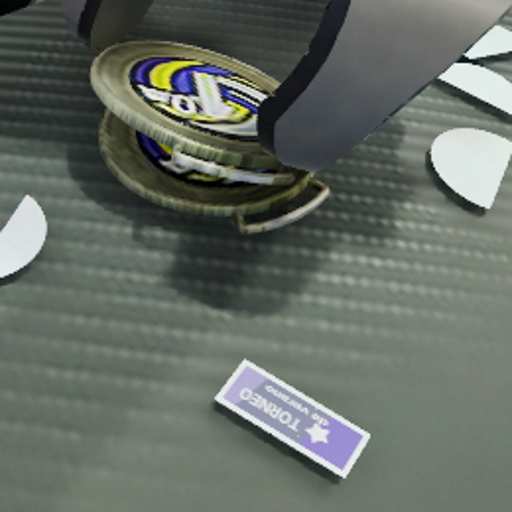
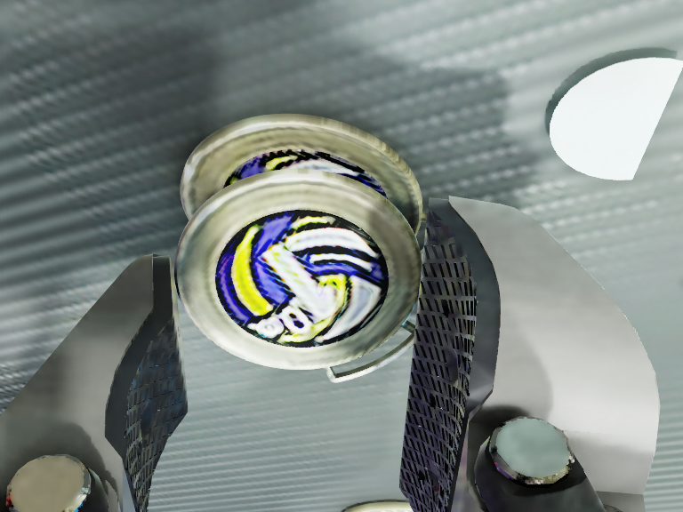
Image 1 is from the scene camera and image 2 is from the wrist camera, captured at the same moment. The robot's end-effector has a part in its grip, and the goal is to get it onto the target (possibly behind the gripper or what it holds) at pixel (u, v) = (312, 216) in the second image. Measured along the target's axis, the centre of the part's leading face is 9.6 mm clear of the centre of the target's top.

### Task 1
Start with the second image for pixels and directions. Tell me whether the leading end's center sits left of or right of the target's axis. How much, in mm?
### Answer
right, 0.5 mm
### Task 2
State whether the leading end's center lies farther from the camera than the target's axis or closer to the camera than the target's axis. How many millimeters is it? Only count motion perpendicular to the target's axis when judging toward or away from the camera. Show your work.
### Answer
The second image: leading end at [307, 282], target at [312, 216]
The first image: leading end at [208, 109], target at [217, 137]
Let g be the gap along the axis, d the offset away from the second image's camera, and s the offset to the right in the second image
s ≈ 0.5 mm
In the second image it looks 10.7 mm out along the axis: 0.76 g + 0.65 d = 10.7
In the first image it looks 4.4 mm out along the axis: 0.78 g - 0.55 d - 0.31 s = 4.4
Solving: g = 9.6 mm, d = 5.3 mm
Answer: farther, 5.3 mm
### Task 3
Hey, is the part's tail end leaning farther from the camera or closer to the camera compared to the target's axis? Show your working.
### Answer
If it were straight, the part would be seen about 54° from end-on
It's seen about 38° from end-on
Its tail end leans 54 - 38 = 16° closer to the camera, so its leading end points farther from the camera
Answer: closer
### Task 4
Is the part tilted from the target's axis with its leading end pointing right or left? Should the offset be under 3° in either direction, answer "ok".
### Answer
left
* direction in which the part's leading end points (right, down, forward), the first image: [-0.21, 0.75, 0.62]
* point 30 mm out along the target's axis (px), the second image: [291, 376]
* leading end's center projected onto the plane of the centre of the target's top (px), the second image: [313, 236]
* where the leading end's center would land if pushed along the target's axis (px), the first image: [203, 153]
